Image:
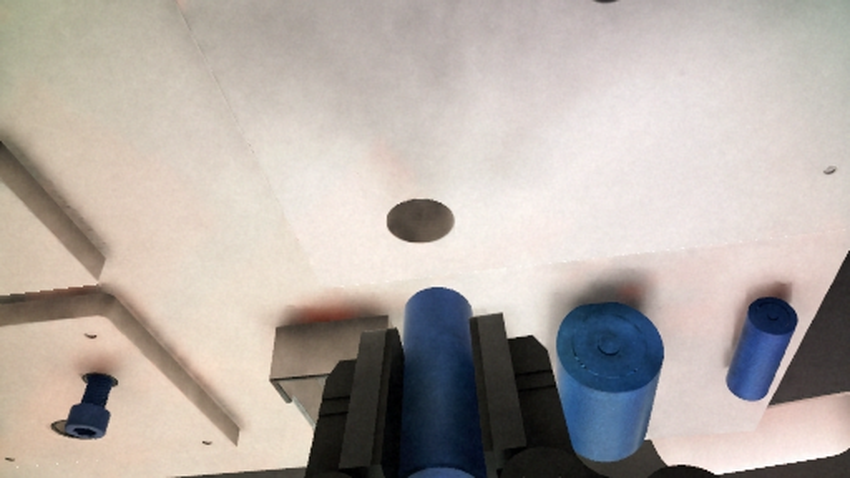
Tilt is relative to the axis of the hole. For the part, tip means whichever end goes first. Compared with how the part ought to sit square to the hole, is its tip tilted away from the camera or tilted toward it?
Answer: Away from the camera

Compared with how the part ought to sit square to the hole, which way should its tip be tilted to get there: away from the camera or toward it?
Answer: Toward it

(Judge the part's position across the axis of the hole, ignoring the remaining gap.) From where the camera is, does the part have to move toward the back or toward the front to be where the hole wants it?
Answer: front

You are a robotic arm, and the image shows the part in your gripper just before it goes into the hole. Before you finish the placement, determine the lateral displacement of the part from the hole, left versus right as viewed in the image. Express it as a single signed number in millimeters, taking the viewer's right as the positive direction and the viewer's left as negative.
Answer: +3.7 mm

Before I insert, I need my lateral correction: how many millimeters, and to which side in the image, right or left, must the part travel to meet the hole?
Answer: 3.7 mm, left
